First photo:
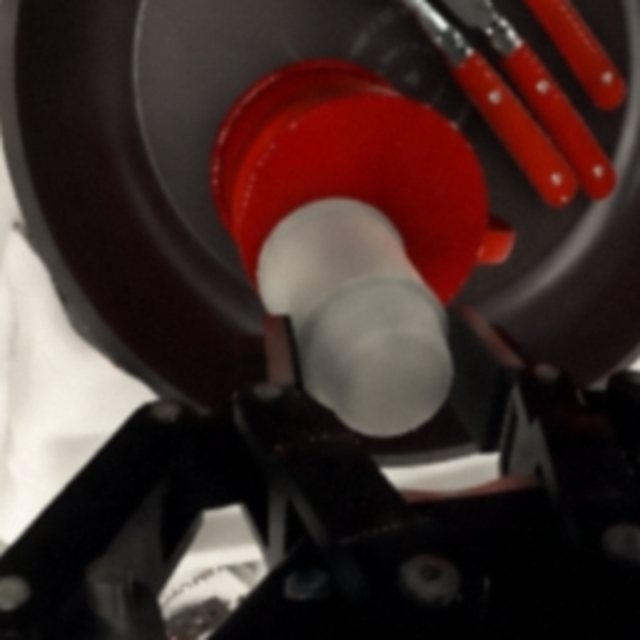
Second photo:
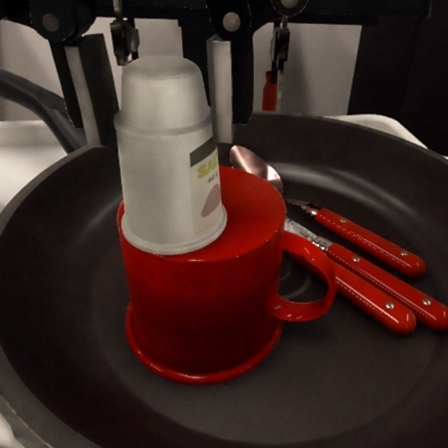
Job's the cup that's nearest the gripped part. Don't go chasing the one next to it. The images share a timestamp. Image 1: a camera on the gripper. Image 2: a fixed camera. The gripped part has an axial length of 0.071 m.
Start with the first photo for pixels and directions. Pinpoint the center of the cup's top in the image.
(369, 225)
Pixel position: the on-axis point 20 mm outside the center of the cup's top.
(388, 246)
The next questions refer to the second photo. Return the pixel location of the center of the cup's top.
(204, 204)
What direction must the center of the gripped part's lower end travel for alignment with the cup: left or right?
right
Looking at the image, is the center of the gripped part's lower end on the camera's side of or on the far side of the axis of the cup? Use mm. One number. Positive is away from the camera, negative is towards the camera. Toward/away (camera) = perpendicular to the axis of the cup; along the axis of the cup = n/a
-11.9
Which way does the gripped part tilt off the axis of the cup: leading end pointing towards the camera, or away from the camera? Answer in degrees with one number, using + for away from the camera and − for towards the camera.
1
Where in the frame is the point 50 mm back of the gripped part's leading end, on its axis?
(166, 118)
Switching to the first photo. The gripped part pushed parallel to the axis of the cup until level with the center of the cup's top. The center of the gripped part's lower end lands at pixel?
(331, 270)
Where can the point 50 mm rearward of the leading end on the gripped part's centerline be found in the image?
(372, 346)
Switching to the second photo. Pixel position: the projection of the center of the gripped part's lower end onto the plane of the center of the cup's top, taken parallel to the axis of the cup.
(175, 221)
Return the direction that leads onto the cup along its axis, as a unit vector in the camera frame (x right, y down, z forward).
[-0.05, 0.85, 0.52]
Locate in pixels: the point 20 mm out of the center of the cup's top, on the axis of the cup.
(202, 168)
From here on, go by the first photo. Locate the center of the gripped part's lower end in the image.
(332, 270)
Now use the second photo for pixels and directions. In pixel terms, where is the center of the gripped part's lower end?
(175, 220)
